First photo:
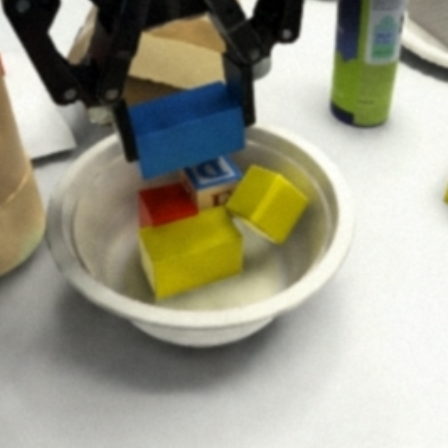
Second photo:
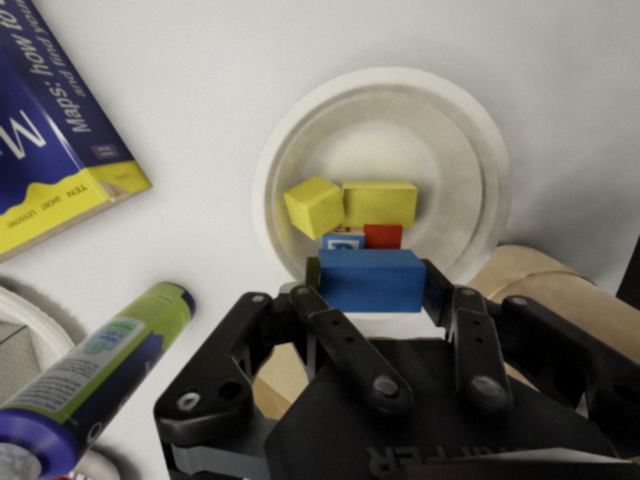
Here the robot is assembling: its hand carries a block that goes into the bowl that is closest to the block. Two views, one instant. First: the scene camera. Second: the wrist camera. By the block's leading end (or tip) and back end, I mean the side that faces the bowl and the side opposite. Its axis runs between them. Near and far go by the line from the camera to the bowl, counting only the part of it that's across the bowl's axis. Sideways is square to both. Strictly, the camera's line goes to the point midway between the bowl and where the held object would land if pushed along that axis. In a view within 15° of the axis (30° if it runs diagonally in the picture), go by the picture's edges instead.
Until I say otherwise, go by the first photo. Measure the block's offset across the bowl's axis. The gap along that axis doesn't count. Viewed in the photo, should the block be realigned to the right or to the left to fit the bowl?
Right
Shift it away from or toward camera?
Toward
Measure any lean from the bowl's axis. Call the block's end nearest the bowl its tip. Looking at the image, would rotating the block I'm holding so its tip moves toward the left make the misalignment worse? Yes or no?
No
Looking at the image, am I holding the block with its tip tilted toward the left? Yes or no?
No
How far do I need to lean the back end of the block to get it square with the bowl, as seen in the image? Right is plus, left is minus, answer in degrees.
2°
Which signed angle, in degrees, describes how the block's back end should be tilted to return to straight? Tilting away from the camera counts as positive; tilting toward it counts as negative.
+3°
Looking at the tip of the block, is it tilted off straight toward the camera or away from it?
Away
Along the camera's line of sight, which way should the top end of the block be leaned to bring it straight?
Away from the camera
